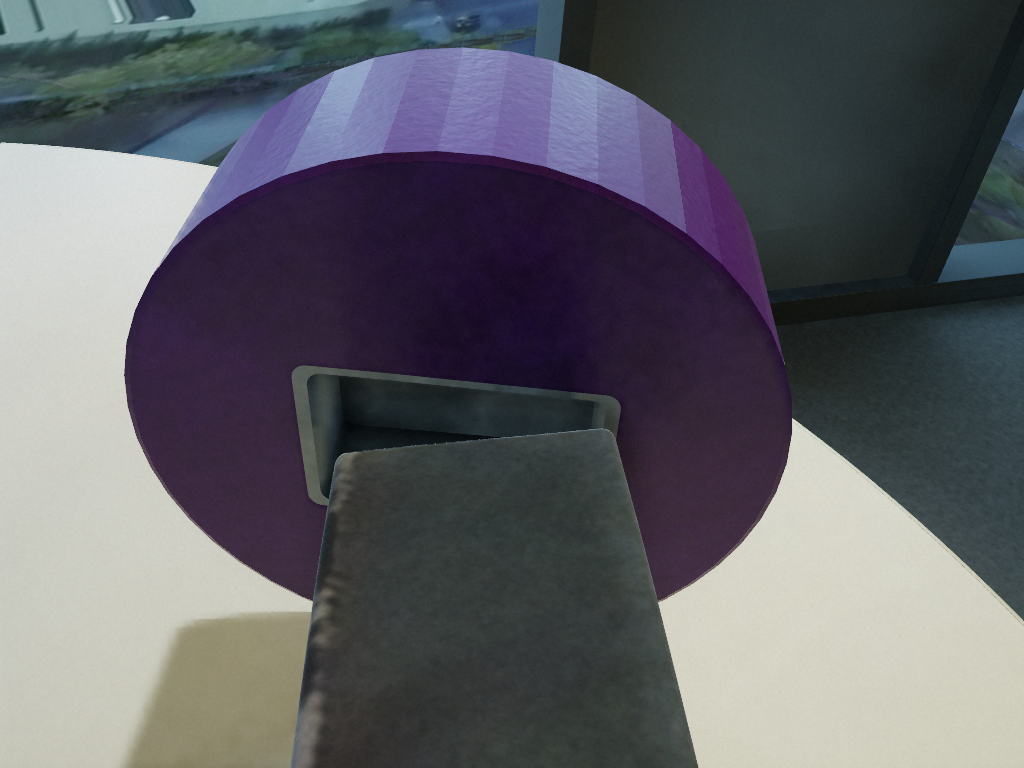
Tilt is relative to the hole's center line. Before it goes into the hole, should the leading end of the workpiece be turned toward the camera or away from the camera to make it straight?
toward

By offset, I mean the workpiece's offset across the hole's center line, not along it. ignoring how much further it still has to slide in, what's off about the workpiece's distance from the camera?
it's too close

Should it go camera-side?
No.

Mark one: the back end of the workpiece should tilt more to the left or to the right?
left

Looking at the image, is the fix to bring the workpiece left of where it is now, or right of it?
The fix is to bring it left.

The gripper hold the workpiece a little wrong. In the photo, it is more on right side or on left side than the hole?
Right side

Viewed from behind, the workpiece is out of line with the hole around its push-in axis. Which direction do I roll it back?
Clockwise

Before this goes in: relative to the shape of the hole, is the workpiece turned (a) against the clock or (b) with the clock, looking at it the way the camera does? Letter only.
a
